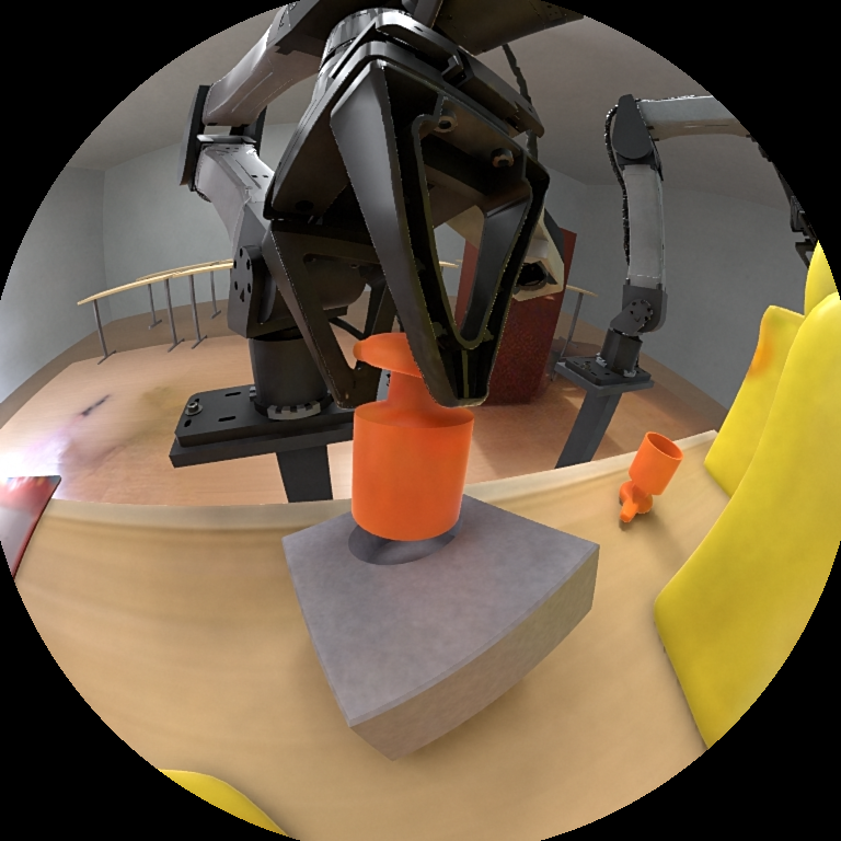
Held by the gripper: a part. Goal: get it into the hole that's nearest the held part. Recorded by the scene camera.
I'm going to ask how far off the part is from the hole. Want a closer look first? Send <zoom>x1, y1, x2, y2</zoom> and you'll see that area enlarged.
<zoom>260, 310, 590, 640</zoom>
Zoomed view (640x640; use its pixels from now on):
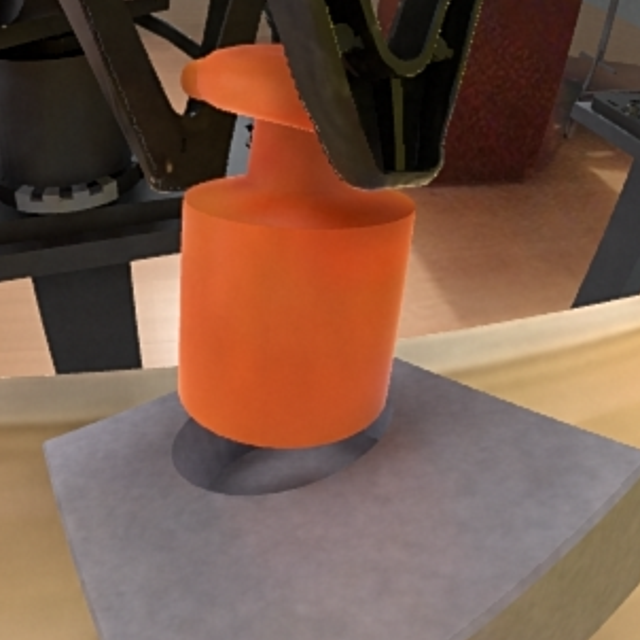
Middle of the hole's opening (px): [280, 423]
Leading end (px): [282, 385]
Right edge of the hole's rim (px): [389, 392]
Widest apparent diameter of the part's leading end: 208 px
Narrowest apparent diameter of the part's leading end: 110 px
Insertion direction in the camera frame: [0.22, 0.96, 0.19]
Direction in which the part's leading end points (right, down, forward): [-0.05, 0.97, 0.26]
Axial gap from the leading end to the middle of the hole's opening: 0.72 cm
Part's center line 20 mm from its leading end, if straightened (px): [251, 267]
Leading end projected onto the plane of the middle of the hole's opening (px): [293, 422]
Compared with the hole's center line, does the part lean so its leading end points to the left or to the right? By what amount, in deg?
14 degrees left
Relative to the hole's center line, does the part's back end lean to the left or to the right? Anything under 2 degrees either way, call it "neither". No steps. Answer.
Right
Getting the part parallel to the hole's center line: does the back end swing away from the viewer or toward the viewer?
Away
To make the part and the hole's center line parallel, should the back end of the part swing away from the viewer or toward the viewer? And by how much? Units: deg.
6 degrees away
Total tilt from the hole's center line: 16 degrees
